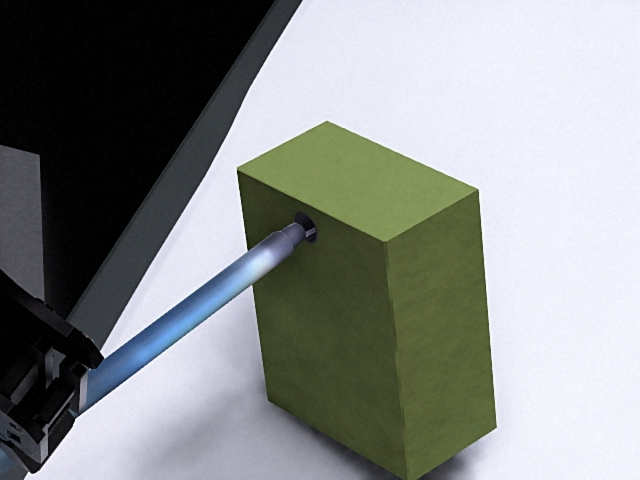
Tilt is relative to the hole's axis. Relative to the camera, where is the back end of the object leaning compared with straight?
Toward the camera
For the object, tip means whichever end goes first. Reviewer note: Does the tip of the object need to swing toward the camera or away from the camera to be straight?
The tip needs to swing 1.8° toward the camera.
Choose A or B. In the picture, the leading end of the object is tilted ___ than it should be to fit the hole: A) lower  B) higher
B
